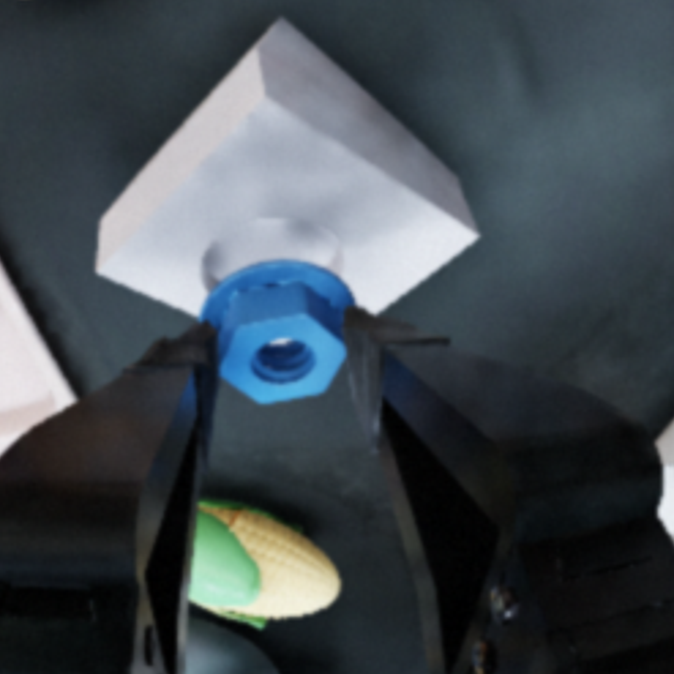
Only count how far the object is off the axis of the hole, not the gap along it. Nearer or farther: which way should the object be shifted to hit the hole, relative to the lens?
Farther

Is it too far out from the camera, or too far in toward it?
Too far in toward the camera, 8 mm.

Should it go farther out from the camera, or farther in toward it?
Farther out from the camera, 8 mm.

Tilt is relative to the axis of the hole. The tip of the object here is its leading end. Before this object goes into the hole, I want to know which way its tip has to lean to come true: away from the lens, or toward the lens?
Toward the lens

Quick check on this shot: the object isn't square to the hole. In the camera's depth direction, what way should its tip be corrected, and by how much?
Toward the camera, 10°

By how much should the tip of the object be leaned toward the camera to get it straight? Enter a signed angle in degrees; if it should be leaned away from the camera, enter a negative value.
10°
